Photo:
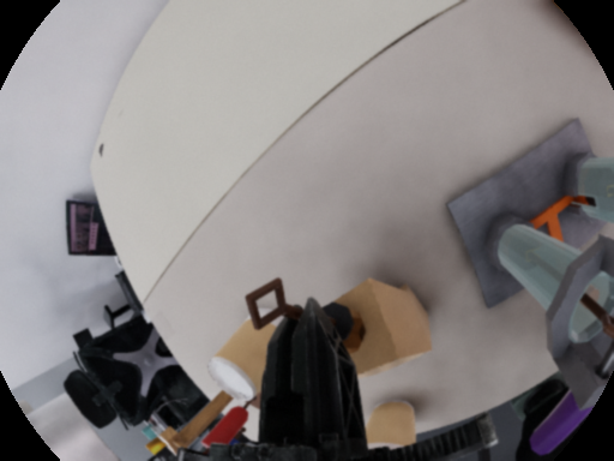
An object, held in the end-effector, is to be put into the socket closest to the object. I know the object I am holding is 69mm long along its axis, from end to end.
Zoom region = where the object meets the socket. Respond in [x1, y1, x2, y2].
[190, 190, 430, 430]
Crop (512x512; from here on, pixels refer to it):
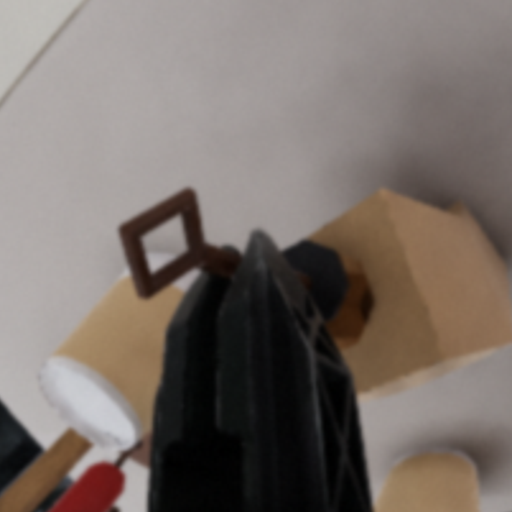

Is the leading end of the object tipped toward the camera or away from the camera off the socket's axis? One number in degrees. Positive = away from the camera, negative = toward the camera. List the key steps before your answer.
If it were straight, the object would be seen about 41° from end-on
It's seen about 27° from end-on
Its back end leans 41 - 27 = 14° toward the camera, so its leading end points away from the camera
Answer: +14

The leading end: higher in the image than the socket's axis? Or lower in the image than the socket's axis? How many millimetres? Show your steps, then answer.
Leading end at [307, 285], socket at [327, 302]
Gap along the axis ≈ 7.7 mm
Pushed straight in, it lands at [324, 287]
Its miss has a component of 14.9 px up in the image
Scale that way ≈ 3.43 px/mm
Offset = 14.9 / 3.43 = 4.3 mm
Answer: Higher, 4.3 mm

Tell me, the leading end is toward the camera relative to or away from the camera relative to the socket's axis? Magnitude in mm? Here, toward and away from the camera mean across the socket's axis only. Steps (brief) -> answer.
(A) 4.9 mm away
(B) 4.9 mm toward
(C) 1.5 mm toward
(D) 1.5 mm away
Leading end at [307, 285], socket at [327, 302]
Gap along the axis ≈ 7.7 mm
Pushed straight in, it lands at [324, 287]
Its miss has a component of 4.1 px away from the camera
Scale that way ≈ 2.73 px/mm
Offset = 4.1 / 2.73 = 1.5 mm
Answer: D

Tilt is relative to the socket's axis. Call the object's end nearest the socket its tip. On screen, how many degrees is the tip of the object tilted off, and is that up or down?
4°, down

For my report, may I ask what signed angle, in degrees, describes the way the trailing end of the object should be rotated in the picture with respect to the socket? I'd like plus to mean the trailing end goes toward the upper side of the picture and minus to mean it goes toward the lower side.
-4°
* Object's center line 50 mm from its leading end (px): [193, 252]
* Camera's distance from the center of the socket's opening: 14.5 cm
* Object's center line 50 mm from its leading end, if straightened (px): [153, 263]
